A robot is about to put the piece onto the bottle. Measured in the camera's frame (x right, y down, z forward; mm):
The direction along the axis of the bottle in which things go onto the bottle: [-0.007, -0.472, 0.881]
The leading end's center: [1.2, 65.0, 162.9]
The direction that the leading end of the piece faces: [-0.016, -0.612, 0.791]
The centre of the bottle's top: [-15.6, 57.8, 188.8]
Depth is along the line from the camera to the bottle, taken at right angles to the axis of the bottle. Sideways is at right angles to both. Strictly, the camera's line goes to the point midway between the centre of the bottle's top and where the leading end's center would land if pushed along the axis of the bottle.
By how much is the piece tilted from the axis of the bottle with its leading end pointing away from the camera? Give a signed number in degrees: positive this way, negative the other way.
-10
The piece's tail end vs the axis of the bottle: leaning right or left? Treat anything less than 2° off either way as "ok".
ok
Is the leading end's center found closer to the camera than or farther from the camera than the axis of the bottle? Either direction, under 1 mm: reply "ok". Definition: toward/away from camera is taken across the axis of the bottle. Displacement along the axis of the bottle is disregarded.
closer
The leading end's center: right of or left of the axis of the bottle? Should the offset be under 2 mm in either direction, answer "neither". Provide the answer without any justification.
right
